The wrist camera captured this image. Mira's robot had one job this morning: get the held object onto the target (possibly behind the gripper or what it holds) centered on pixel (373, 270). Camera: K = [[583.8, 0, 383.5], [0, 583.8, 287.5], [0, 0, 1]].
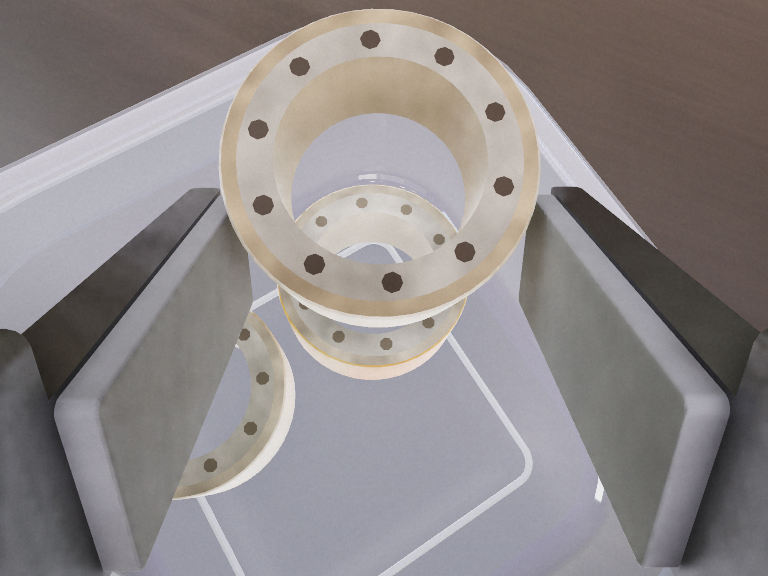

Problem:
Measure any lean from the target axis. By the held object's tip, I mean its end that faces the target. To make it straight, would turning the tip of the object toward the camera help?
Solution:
Yes

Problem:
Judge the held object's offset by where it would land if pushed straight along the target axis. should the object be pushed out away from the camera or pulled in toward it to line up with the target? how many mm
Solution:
pulled in toward the camera, 1 mm
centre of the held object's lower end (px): (378, 196)
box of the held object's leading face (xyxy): [246, 72, 508, 327]

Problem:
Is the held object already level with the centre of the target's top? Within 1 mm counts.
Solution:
no
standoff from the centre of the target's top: 34 mm
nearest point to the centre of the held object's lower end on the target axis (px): (378, 200)
